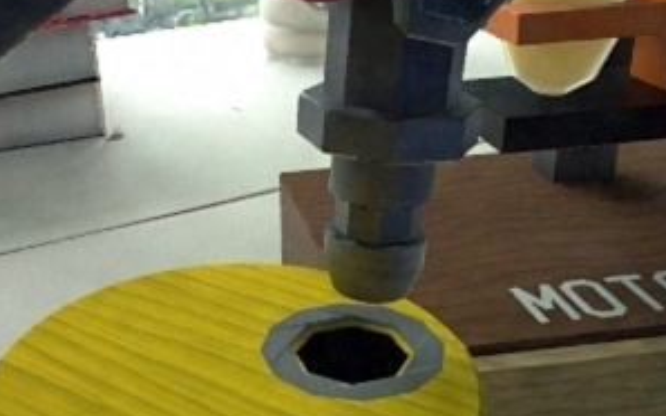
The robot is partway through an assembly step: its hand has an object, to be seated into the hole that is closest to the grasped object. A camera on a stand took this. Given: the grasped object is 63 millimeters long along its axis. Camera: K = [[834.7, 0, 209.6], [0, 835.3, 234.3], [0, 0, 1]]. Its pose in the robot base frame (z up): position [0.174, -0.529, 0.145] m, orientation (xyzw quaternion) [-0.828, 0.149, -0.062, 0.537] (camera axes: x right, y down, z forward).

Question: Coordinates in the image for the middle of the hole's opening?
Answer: (352, 347)
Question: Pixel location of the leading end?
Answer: (369, 287)
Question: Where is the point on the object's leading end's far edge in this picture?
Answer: (369, 269)
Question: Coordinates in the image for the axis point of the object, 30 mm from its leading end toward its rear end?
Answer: (396, 42)
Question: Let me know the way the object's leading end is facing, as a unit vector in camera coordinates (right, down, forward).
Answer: [-0.02, 0.92, 0.39]
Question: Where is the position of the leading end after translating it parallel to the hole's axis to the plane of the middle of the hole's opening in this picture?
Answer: (368, 334)
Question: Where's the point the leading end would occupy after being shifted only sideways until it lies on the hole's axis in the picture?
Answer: (352, 299)
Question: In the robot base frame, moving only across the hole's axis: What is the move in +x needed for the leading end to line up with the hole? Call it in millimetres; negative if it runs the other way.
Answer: -3.3
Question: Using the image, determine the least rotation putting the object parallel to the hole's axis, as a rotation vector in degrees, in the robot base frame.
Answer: [0, -5, 0]
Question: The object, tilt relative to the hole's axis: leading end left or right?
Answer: Left
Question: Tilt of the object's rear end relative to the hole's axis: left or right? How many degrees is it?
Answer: Right, 4 degrees
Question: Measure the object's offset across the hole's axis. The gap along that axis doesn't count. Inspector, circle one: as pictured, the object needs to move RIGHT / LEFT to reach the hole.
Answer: Left
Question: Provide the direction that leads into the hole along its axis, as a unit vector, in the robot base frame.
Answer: [0.00, 0.00, -1.00]
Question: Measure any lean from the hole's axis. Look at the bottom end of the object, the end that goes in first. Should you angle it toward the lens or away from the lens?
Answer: away
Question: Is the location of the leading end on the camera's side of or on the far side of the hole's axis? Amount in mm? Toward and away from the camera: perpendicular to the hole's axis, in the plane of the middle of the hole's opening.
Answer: Far side, 3.1 mm
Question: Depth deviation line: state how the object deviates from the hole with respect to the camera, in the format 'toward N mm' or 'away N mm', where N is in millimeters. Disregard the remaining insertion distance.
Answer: away 3.1 mm
